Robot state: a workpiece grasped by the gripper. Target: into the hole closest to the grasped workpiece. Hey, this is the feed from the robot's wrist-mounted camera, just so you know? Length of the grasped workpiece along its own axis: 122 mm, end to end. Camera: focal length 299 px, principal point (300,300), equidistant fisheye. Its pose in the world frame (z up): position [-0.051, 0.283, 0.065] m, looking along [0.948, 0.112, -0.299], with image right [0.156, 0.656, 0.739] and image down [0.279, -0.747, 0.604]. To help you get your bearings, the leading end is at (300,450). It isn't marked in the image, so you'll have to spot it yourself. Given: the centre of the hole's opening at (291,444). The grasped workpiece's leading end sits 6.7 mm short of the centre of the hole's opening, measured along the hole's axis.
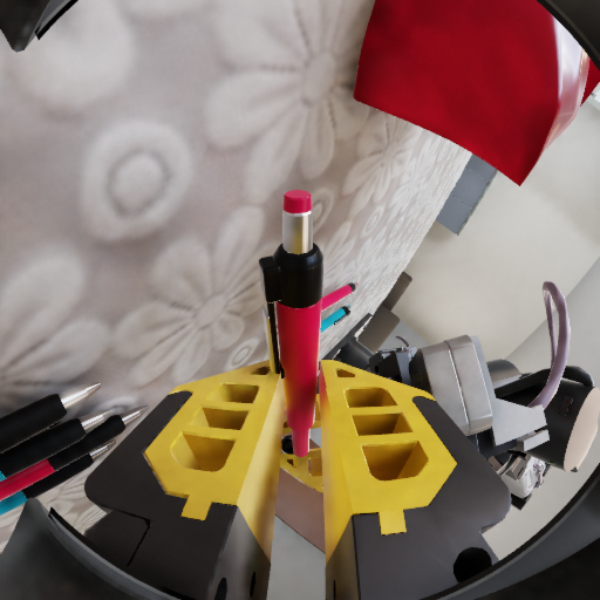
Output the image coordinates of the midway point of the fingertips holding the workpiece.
(301,371)

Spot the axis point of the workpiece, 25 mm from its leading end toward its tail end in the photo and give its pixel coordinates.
(300,430)

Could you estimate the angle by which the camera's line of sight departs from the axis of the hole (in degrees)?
10

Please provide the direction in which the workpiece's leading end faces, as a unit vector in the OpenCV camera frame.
[0.01, 0.75, 0.66]

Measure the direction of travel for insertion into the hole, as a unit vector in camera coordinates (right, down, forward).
[-0.19, 0.47, 0.86]

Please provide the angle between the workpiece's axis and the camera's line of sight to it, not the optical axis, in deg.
20

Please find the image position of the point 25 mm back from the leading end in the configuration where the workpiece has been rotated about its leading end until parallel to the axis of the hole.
(313,450)

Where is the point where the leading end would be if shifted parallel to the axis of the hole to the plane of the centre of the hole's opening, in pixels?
(298,450)

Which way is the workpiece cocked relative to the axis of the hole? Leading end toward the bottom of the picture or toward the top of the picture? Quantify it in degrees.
20° down

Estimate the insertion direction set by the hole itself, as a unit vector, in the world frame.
[0.92, -0.38, -0.12]

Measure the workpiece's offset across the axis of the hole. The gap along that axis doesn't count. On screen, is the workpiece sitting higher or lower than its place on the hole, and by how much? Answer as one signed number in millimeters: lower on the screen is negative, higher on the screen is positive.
-2.9 mm

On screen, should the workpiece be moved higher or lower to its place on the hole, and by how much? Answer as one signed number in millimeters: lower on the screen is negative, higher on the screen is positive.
+2.9 mm

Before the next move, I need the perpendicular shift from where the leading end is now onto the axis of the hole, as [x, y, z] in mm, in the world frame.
[-0.6, -0.1, -4.6]

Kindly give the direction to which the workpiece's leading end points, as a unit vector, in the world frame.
[0.84, -0.48, 0.26]

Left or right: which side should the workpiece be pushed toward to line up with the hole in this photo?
left

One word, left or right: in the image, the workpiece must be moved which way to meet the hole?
left

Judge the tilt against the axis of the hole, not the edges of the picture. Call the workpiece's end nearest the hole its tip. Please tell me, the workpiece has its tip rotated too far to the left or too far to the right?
Too far to the right.

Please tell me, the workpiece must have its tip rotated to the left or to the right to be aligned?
To the left.
